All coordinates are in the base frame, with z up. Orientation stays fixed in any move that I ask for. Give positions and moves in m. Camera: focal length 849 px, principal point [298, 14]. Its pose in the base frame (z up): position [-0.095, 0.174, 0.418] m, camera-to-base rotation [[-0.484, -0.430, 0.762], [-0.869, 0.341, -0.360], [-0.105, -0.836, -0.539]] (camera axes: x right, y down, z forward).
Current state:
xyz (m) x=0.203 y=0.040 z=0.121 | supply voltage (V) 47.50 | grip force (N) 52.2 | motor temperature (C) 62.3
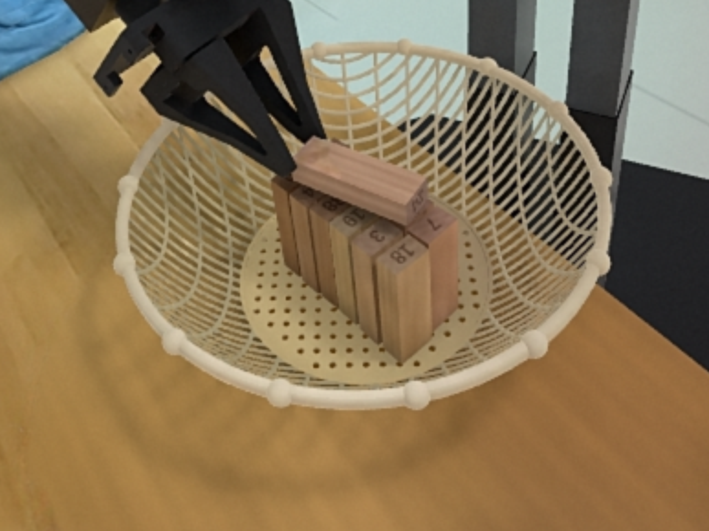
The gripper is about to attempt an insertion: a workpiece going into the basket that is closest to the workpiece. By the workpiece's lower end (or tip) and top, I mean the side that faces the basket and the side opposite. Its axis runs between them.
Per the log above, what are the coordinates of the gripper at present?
x=0.203 y=0.040 z=0.121
